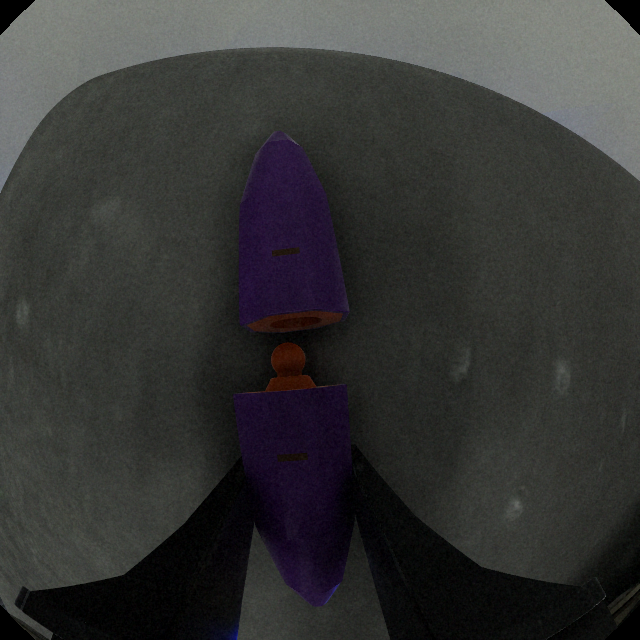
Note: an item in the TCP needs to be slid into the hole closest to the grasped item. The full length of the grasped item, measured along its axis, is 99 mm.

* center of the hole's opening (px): [295, 322]
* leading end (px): [286, 342]
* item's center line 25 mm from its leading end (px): [294, 420]
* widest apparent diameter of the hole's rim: 51 px
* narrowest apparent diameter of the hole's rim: 9 px
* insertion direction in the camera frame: [-0.12, -0.98, 0.17]
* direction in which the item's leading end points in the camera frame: [-0.10, -0.97, 0.21]
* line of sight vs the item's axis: 82 degrees
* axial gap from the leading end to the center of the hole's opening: 6.2 mm
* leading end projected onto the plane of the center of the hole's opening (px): [284, 323]
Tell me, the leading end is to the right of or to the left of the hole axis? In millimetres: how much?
3.6 mm left
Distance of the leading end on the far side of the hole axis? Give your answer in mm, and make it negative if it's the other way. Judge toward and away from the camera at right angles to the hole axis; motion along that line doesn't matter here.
-0.2
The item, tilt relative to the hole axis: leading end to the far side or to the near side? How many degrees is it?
2 degrees to the far side
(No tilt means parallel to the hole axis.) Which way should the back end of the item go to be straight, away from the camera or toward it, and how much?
Away from the camera, 2 degrees.
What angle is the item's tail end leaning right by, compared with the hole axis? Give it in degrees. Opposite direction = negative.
-1
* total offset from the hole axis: 3.6 mm
